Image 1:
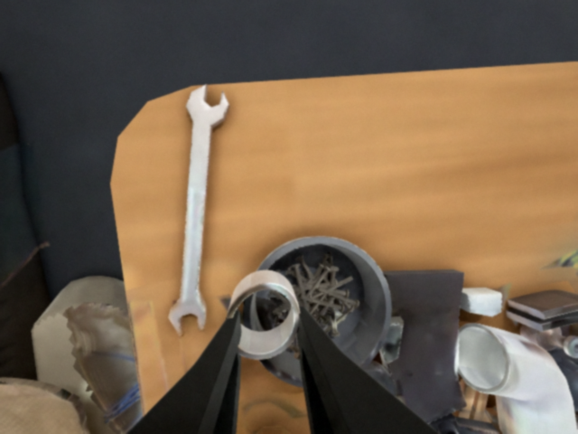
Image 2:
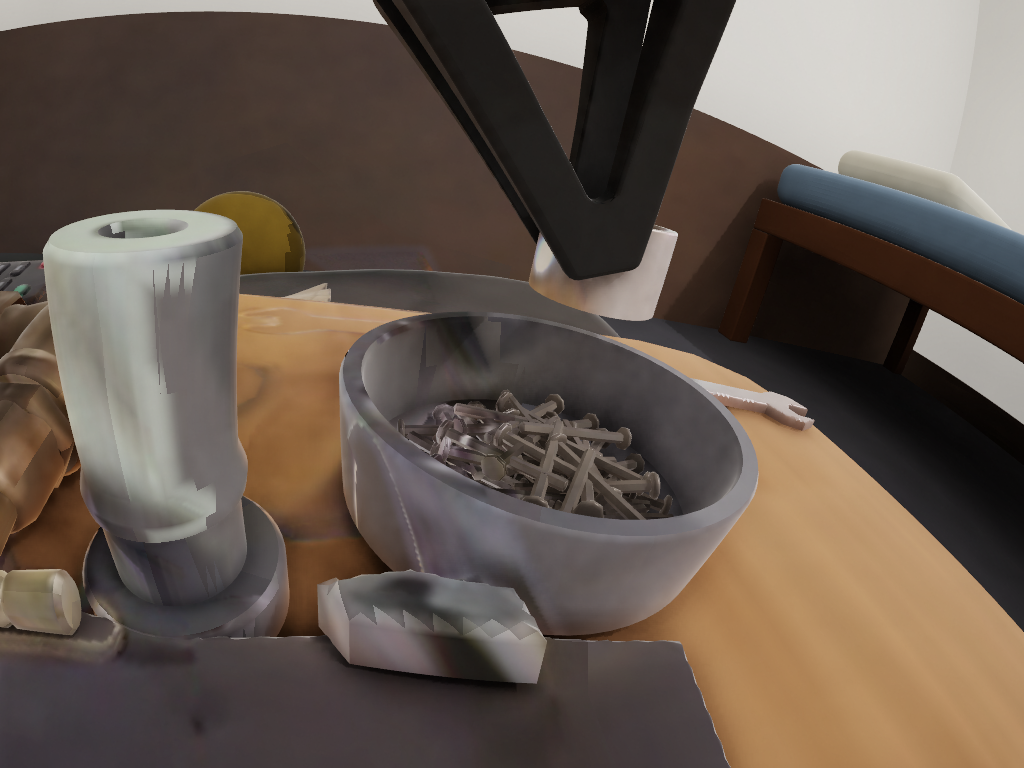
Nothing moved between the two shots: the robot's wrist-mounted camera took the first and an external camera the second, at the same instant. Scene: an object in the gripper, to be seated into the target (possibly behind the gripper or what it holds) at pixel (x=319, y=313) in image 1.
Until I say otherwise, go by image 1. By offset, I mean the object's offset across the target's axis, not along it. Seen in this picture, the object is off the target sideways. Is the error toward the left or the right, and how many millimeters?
Toward the left, 23.6 mm

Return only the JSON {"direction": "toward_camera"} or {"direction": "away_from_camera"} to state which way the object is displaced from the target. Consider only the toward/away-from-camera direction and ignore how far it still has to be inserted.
{"direction": "toward_camera"}
